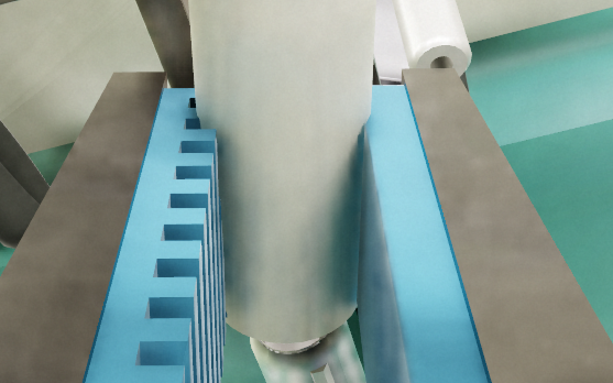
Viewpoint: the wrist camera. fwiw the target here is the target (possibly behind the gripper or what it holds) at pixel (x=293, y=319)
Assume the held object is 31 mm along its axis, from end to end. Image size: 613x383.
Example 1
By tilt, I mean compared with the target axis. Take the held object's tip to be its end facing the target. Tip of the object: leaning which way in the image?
Left

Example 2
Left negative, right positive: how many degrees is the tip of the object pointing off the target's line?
-13°
